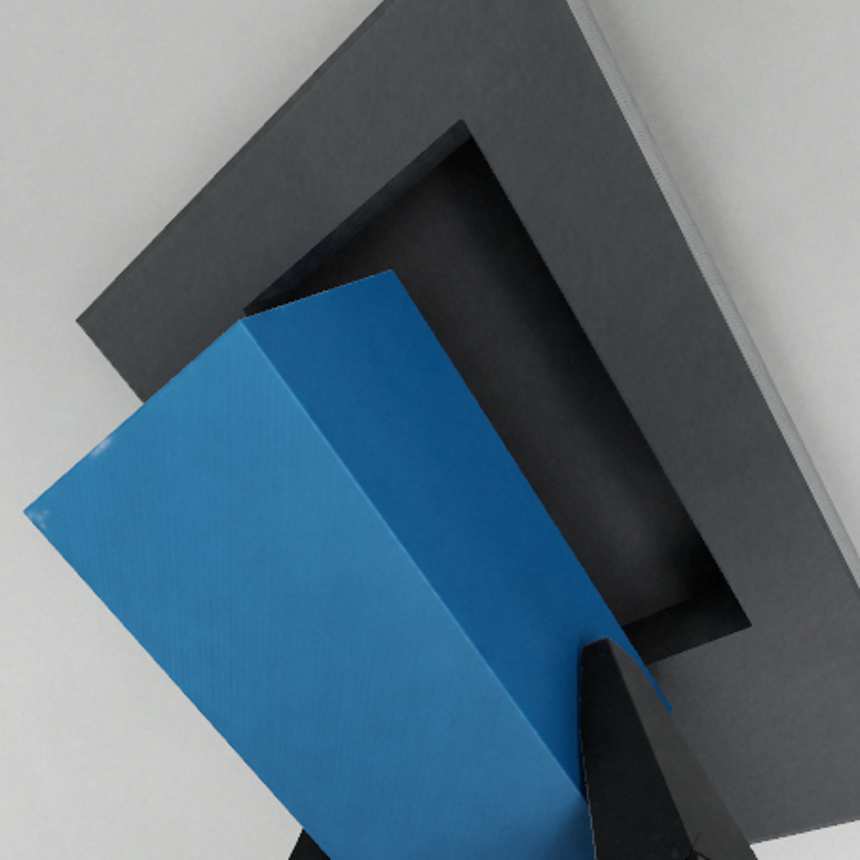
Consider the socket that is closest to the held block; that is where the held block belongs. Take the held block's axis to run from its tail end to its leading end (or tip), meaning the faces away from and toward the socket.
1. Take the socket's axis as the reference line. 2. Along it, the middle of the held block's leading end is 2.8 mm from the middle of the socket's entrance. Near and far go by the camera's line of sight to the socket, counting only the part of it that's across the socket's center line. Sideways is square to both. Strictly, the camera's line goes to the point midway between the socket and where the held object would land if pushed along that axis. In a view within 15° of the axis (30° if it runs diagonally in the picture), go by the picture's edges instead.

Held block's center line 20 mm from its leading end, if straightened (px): (406, 631)
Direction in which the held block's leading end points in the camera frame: [0.26, -0.50, 0.83]

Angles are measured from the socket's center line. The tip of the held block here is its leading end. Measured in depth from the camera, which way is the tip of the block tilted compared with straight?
Away from the camera

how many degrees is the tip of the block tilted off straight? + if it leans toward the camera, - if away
-1.5°
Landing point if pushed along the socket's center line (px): (449, 556)

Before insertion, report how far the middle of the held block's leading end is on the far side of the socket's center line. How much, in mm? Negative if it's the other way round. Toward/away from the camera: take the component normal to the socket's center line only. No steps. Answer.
18

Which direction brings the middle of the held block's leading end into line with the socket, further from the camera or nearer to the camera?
Nearer
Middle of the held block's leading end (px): (445, 564)

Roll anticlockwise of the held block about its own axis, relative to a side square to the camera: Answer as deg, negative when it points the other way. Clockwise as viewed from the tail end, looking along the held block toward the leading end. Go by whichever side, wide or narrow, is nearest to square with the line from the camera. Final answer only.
-24.6
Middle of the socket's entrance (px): (505, 472)

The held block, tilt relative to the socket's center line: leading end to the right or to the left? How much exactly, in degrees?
Right, 1.7 degrees

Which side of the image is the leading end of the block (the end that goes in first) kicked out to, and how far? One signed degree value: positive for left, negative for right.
-1.7°
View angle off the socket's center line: 25.3 degrees
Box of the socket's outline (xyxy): [242, 117, 752, 707]
